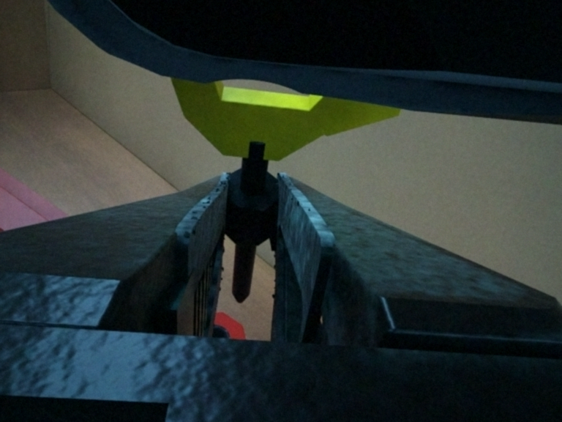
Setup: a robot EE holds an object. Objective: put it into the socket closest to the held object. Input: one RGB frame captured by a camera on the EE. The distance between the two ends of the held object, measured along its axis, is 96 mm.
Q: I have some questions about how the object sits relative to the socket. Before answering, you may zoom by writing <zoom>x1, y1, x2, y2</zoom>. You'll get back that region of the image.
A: <zoom>140, 240, 310, 410</zoom>
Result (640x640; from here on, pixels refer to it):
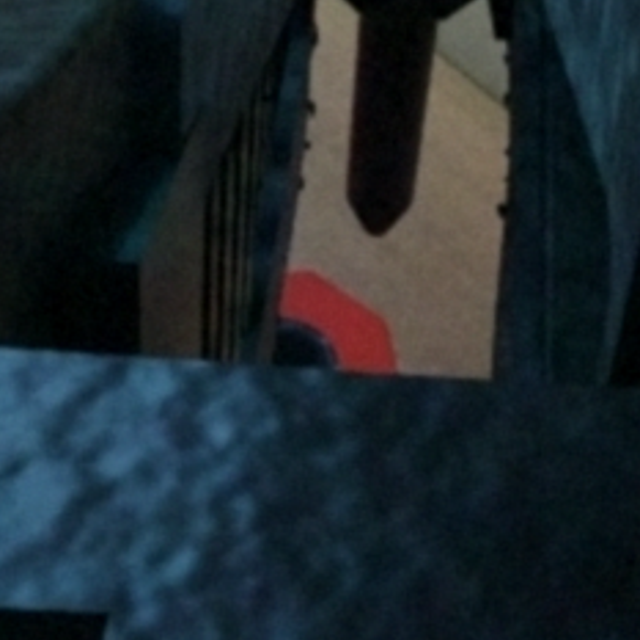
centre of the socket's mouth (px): (281, 366)
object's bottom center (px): (376, 226)
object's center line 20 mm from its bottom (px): (390, 99)
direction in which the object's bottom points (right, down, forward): [-0.13, 0.66, 0.74]
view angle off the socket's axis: 36°
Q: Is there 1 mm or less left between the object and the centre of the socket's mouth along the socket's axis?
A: no
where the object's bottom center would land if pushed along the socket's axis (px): (341, 341)
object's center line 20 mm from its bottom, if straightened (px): (424, 65)
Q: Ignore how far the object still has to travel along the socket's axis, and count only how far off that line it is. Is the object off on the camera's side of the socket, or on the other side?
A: the other side
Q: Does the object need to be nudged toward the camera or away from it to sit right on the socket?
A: Toward it
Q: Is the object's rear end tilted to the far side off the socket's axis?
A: no
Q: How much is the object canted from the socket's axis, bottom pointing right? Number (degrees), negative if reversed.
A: 6
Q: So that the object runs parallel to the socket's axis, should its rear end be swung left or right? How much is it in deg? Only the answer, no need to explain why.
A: right, 6°
